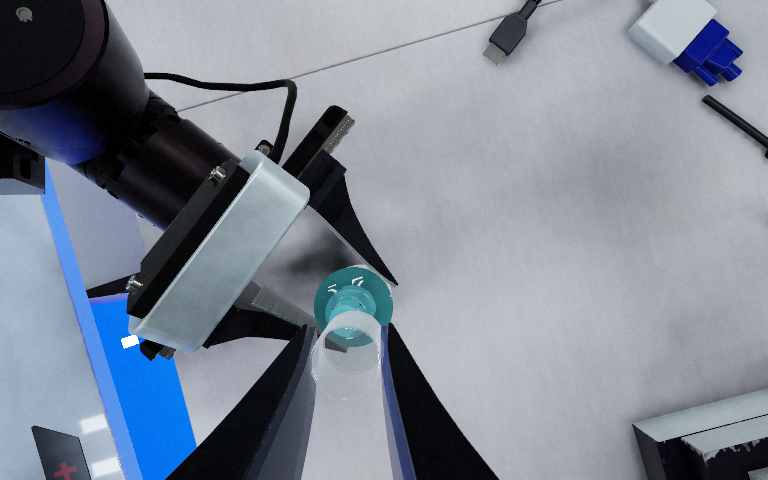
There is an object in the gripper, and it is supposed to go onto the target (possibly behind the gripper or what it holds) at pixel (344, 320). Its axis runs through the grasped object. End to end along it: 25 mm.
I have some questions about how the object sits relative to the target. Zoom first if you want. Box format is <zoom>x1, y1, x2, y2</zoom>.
<zoom>310, 270, 420, 380</zoom>
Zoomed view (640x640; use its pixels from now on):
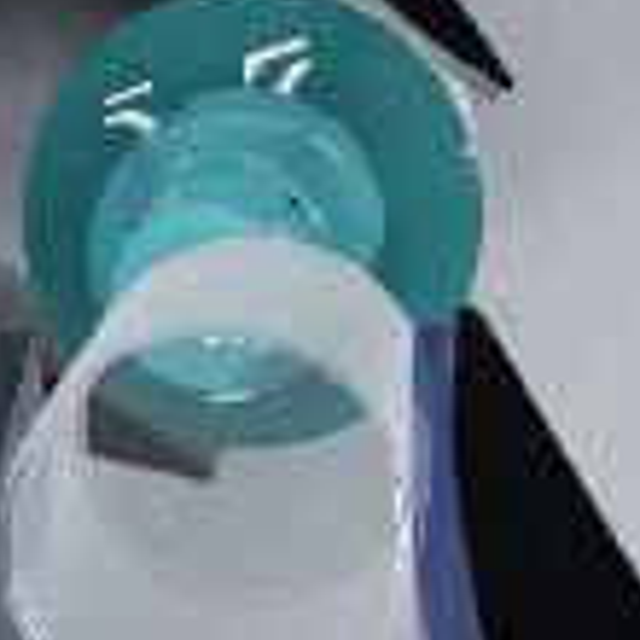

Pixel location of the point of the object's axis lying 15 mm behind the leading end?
(229, 486)

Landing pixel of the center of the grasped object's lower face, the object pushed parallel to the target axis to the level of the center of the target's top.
(316, 271)

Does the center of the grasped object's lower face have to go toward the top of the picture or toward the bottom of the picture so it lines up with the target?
Down

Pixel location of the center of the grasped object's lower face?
(255, 420)

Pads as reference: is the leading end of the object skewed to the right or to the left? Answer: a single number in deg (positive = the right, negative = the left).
0.1

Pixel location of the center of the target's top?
(199, 295)

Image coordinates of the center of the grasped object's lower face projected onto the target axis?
(92, 453)

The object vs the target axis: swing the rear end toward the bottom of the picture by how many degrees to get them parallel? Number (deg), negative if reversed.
0.8

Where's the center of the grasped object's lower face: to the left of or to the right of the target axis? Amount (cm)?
0.9 cm right

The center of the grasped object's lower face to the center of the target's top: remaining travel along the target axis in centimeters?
Hard to tell from nearly end-on: roughly 3.7 to 5.6 cm. A side view would help.

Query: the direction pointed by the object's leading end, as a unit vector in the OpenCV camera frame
[0.01, 0.05, 1.00]

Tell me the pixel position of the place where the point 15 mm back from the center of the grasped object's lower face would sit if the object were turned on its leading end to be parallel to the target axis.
(227, 490)

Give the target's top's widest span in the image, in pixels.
186

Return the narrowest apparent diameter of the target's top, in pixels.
182

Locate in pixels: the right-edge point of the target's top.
(292, 296)

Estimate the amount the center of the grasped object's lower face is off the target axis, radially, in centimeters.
0.9
